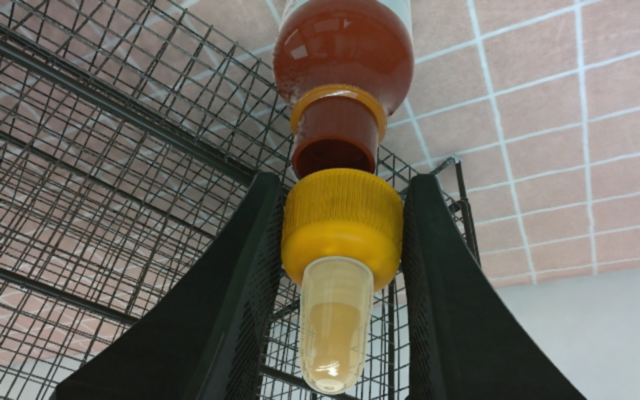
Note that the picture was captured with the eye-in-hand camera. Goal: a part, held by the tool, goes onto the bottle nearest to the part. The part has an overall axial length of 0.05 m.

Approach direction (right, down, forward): [0.09, -0.75, 0.66]
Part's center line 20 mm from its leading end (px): (339, 270)
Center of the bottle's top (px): (333, 167)
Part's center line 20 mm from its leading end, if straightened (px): (339, 272)
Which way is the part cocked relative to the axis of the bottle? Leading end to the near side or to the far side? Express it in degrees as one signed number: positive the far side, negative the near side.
2
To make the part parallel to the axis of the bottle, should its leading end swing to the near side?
Yes
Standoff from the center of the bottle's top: 11.8 mm
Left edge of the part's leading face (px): (285, 205)
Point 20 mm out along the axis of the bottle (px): (327, 221)
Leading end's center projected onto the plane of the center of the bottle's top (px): (346, 179)
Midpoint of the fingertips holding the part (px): (344, 202)
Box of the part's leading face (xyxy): [285, 166, 403, 246]
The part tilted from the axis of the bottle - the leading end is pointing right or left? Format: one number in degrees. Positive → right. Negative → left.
0
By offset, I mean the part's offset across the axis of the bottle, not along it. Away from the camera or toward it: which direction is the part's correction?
Toward the camera.
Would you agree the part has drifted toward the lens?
No
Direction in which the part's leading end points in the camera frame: [0.09, -0.72, 0.69]
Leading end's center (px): (343, 210)
